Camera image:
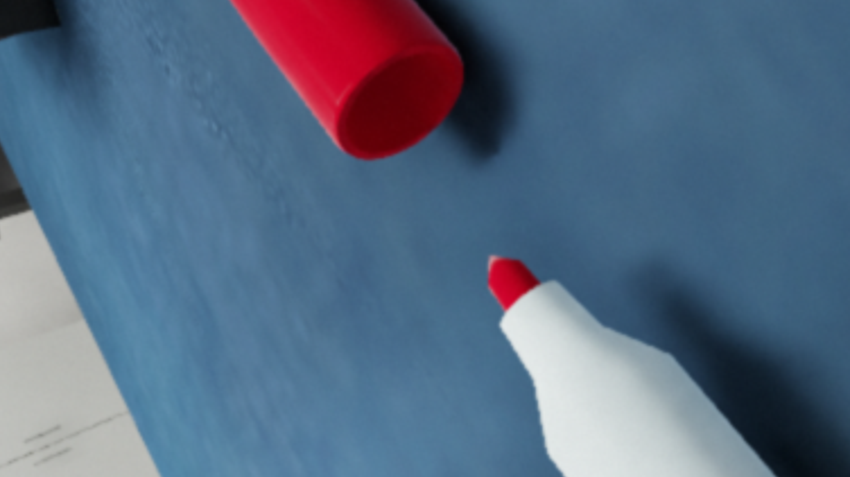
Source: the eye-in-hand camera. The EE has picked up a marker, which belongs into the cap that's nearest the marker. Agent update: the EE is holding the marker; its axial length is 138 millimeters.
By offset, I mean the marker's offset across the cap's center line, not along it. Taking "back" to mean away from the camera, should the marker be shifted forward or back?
back
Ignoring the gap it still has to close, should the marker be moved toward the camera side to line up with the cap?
No
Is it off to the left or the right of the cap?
left
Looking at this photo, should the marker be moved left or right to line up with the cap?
It should be moved right.
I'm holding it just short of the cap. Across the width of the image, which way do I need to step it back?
To the right.
